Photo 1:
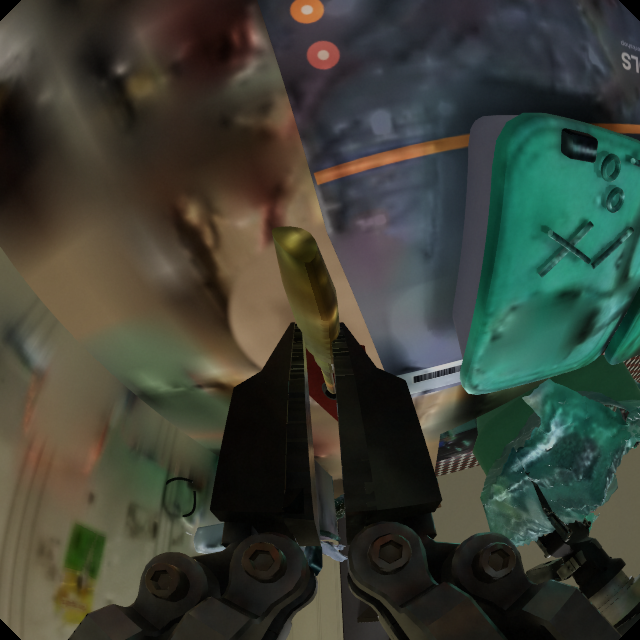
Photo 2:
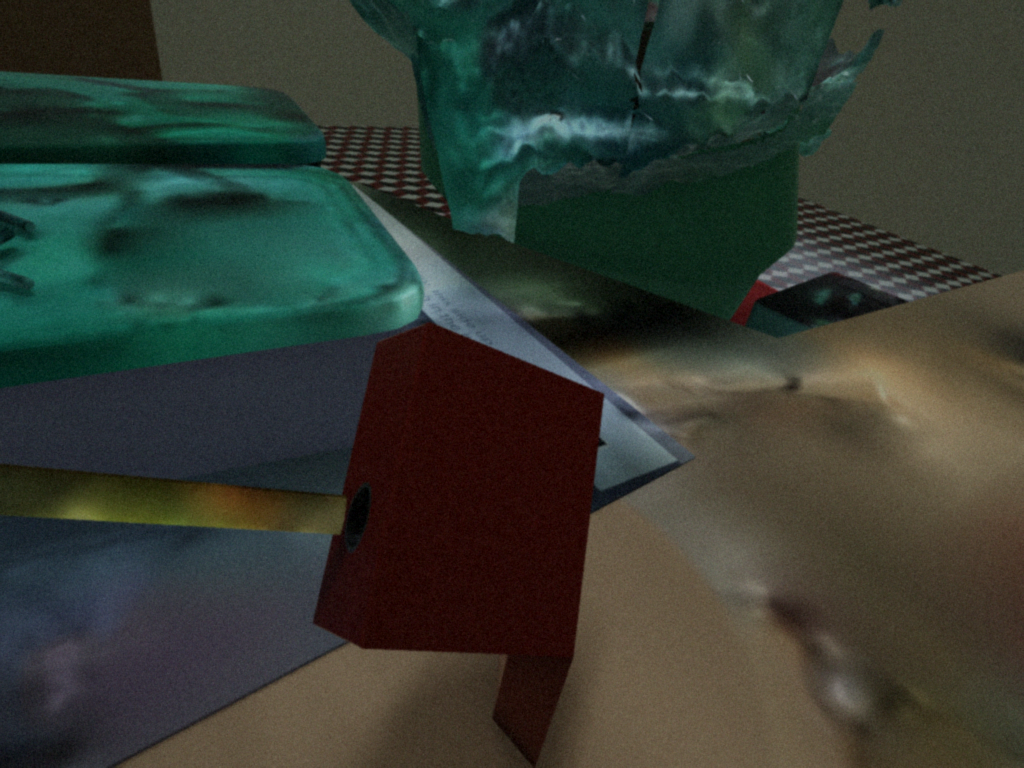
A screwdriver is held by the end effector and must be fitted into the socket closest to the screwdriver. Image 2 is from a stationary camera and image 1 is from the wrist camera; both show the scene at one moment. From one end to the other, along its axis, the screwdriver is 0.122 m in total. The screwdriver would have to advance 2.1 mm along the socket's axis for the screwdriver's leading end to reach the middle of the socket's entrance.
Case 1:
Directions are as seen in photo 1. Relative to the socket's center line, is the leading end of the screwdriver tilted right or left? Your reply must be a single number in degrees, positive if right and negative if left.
1
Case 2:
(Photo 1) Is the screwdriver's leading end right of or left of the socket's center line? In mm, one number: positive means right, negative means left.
0.3
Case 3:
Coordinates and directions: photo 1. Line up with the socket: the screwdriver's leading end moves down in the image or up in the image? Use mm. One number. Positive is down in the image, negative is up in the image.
0.4
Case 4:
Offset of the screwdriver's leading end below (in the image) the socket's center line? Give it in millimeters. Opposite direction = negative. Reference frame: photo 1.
-0.4
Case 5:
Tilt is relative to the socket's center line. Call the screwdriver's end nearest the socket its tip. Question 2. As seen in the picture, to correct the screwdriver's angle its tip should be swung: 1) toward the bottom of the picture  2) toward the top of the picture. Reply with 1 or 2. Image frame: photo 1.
2
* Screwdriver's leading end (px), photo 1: (331, 389)
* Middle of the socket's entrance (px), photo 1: (330, 390)
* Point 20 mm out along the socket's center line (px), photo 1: (330, 386)
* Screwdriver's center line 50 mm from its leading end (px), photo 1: (326, 363)
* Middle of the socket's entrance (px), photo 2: (357, 516)
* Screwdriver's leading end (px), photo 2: (344, 515)
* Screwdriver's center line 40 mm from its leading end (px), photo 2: (52, 490)
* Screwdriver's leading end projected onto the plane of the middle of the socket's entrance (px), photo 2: (356, 517)
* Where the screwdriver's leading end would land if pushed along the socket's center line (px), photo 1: (331, 389)
